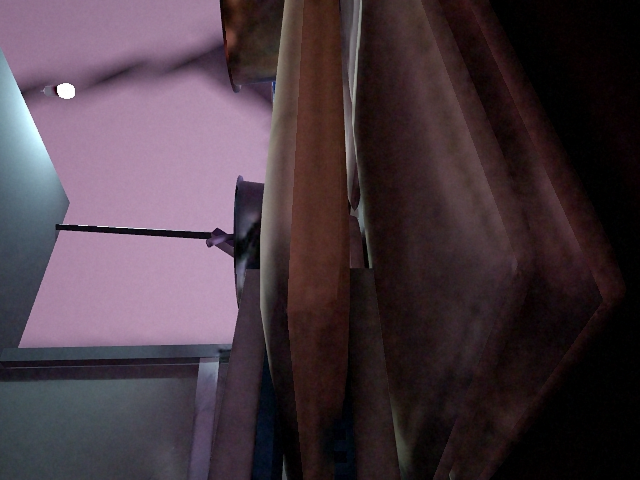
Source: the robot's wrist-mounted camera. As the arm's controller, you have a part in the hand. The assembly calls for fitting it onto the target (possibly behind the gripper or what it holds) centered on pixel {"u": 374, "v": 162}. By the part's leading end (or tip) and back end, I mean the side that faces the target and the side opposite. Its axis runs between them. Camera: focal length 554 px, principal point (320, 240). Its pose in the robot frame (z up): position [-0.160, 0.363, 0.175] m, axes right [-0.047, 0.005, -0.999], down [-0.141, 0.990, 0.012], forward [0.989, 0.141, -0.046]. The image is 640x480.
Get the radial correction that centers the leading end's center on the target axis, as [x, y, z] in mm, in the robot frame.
[3.6, -0.7, 0.0]
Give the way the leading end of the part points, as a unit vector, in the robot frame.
[-0.06, -0.01, -1.00]
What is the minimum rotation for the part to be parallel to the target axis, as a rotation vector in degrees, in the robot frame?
[0, -3, 0]
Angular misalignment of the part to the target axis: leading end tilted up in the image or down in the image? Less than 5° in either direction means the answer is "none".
none
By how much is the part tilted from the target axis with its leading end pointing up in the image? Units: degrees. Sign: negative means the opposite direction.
0
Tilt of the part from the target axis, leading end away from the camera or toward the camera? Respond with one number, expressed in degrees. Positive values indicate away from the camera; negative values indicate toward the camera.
-3
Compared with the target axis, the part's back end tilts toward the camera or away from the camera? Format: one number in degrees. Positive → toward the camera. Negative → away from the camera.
-3
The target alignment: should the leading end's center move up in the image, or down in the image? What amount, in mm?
Up, 0.7 mm
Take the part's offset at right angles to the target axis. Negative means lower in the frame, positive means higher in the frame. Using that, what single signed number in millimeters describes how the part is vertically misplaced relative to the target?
-0.7 mm
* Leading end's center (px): (340, 165)
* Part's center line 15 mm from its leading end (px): (290, 165)
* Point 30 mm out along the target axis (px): (275, 163)
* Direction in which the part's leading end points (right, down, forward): [1.00, -0.01, -0.01]
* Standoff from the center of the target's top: 10.6 mm
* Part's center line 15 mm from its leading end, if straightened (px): (290, 165)
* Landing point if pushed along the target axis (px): (375, 165)
